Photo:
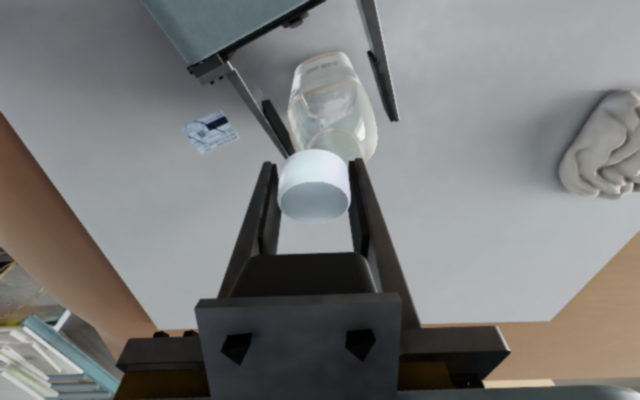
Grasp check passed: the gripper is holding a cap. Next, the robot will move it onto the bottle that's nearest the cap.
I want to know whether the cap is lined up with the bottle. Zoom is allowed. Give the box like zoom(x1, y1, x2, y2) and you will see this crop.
zoom(260, 90, 420, 250)
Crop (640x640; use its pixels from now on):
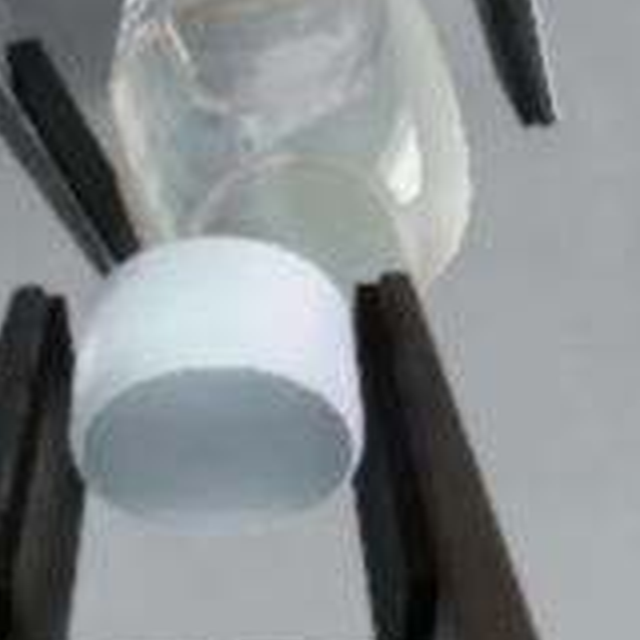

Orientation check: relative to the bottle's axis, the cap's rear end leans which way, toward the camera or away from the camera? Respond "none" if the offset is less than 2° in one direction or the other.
away

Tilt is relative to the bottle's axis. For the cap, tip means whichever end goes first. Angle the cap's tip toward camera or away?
away

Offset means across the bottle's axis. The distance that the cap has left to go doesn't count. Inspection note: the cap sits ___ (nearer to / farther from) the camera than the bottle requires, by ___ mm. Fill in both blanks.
Nearer to, 6.1 mm

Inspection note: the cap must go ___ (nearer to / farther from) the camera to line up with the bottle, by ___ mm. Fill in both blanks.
Farther from, 6.1 mm

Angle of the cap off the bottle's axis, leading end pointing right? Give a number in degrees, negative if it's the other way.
1

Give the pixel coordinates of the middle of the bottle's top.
(308, 333)

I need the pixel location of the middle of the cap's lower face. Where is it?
(216, 340)

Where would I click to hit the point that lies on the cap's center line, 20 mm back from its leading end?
(217, 455)

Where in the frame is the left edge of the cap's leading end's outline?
(81, 349)

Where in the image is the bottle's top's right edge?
(420, 325)

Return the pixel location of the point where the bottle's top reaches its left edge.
(197, 342)

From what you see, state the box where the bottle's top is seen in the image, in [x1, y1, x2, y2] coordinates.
[198, 233, 420, 421]

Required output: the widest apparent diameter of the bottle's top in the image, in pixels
223 px

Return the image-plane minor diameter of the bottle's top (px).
187 px

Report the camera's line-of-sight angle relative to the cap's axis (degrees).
46°

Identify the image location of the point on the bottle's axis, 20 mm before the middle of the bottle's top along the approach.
(319, 415)

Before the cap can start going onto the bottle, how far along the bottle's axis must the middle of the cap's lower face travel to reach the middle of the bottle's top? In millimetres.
9.4 mm

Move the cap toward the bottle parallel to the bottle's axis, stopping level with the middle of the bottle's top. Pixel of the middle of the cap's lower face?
(216, 305)
